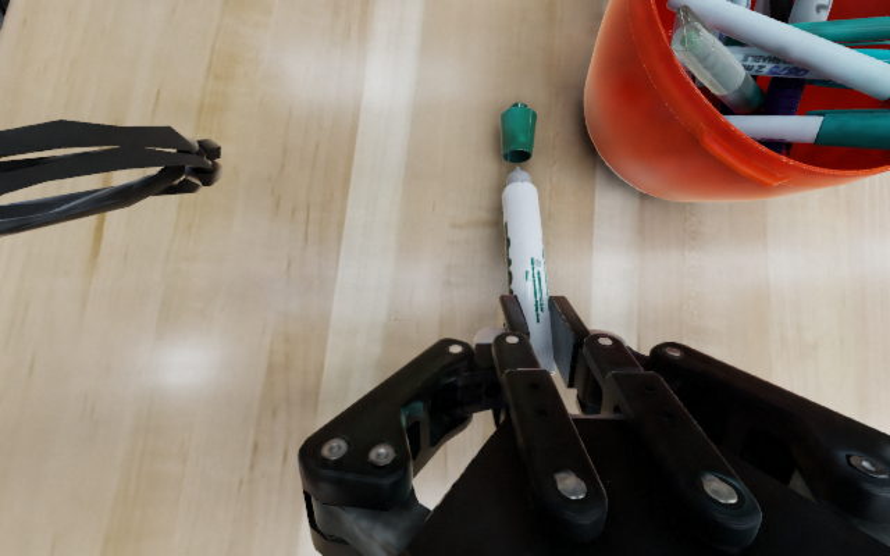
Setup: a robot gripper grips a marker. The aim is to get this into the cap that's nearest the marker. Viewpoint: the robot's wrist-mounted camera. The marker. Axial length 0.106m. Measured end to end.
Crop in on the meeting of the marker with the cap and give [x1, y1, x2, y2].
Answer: [450, 110, 590, 250]
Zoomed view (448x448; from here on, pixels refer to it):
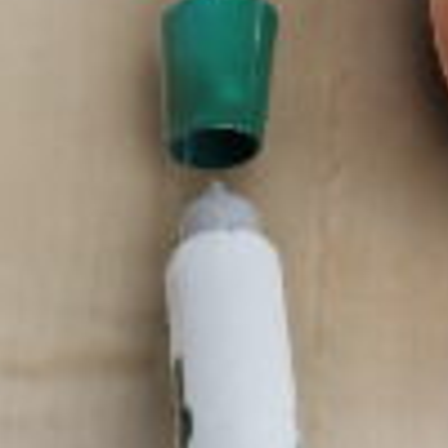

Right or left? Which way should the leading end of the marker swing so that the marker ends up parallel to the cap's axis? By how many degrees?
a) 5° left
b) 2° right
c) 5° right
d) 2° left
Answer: c

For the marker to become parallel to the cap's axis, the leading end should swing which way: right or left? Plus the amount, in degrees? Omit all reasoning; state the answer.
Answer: Right, 5°

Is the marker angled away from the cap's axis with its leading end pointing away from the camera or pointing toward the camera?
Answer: Away

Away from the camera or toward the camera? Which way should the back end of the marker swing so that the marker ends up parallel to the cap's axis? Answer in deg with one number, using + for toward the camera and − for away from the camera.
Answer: -14

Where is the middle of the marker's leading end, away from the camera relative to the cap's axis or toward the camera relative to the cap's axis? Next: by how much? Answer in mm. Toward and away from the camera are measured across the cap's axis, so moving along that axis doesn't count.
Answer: Away, 2 mm

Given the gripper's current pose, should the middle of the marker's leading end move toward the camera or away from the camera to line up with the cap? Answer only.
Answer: Toward

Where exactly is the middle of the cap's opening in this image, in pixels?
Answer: (214, 149)

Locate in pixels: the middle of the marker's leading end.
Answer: (215, 182)

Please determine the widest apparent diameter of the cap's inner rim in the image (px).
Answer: 88 px

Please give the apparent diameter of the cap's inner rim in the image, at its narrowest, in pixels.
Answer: 40 px

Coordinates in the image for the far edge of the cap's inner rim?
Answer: (213, 168)

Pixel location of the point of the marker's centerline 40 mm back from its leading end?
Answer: (233, 397)

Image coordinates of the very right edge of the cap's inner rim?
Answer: (258, 147)

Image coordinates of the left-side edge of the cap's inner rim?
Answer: (170, 150)

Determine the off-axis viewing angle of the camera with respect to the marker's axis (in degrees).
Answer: 52°

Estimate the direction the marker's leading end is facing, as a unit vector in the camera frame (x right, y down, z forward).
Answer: [0.01, -0.92, 0.39]

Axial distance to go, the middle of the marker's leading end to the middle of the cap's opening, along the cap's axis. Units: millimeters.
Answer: 5 mm

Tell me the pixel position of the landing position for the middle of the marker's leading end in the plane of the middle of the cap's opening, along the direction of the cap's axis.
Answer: (216, 155)
